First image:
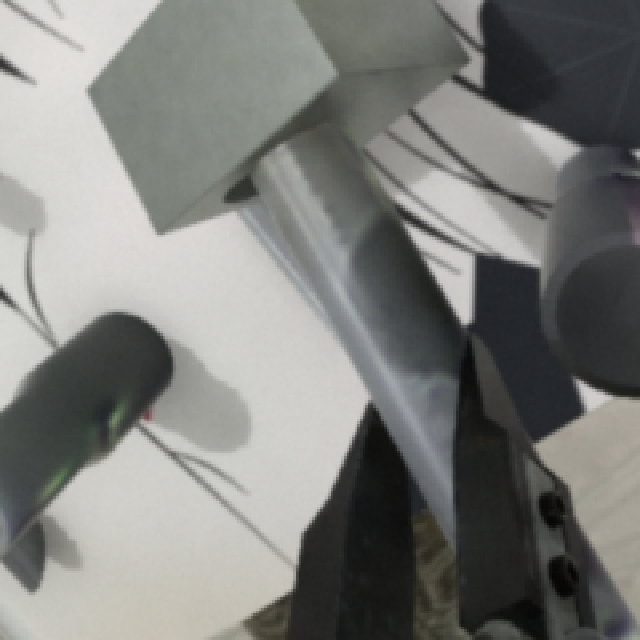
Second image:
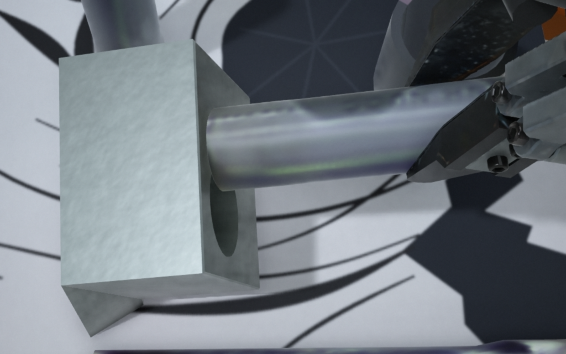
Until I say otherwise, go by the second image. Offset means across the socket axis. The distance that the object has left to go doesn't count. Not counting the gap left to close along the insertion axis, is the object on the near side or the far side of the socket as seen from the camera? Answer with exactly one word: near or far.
near

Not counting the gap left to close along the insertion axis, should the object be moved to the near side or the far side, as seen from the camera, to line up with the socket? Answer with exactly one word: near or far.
far

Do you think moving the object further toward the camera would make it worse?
Yes

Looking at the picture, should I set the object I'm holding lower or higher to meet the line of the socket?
lower

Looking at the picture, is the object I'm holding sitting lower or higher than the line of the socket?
higher
